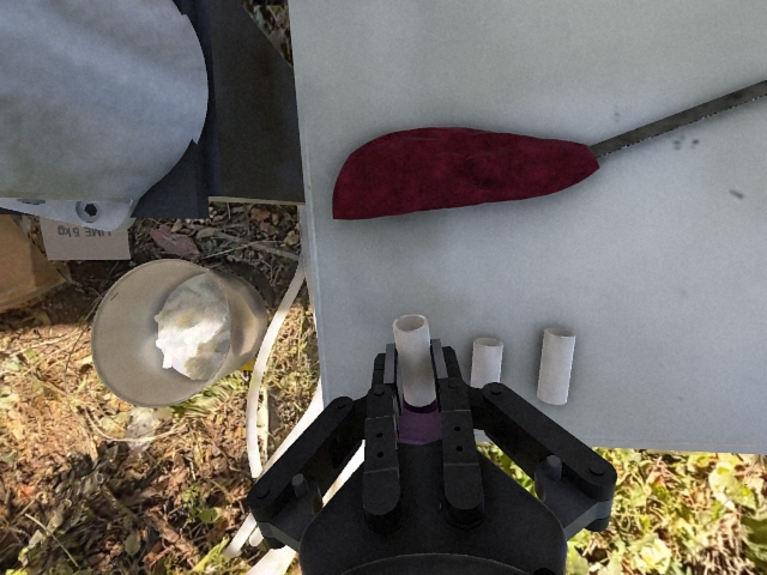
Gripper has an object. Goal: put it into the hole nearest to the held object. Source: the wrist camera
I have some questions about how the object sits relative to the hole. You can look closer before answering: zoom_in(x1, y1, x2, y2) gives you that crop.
zoom_in(310, 280, 490, 460)
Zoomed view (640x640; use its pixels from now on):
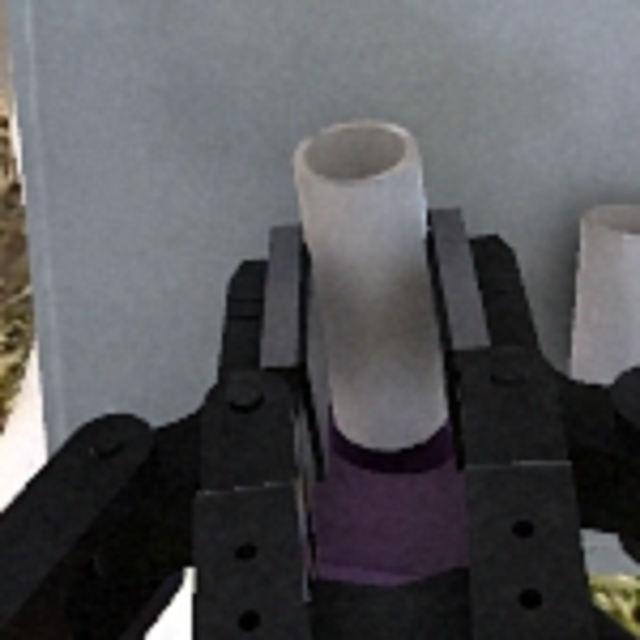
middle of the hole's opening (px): (390, 439)
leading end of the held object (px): (390, 409)
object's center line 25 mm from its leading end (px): (373, 286)
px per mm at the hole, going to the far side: 3.0
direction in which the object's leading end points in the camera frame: [0.15, 0.90, 0.41]
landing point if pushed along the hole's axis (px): (388, 444)
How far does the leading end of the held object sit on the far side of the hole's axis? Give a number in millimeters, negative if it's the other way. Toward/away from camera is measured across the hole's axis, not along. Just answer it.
-1.7
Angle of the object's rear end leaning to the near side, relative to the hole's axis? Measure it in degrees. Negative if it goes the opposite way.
13.5
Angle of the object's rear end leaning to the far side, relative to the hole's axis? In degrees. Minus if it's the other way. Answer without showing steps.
-13.5
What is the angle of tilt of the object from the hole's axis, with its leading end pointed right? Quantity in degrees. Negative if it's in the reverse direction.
8.7
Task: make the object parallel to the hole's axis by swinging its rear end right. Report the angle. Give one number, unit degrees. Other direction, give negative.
8.7
